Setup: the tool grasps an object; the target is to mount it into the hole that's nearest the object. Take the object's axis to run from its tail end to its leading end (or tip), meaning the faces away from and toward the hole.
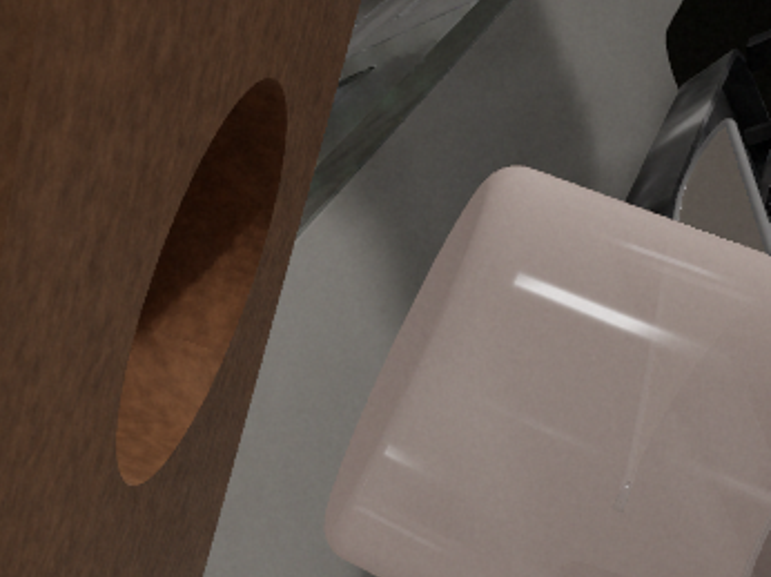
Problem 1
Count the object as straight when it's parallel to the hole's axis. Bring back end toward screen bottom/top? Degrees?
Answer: Toward screen top, 5°

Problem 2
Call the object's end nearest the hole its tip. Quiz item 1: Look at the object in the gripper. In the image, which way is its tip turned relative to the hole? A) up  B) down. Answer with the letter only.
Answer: A

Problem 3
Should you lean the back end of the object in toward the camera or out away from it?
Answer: toward

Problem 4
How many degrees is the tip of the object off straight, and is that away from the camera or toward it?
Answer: 8°, toward the camera

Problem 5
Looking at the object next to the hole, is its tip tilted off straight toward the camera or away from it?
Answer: Its tip is tilted off toward the camera.
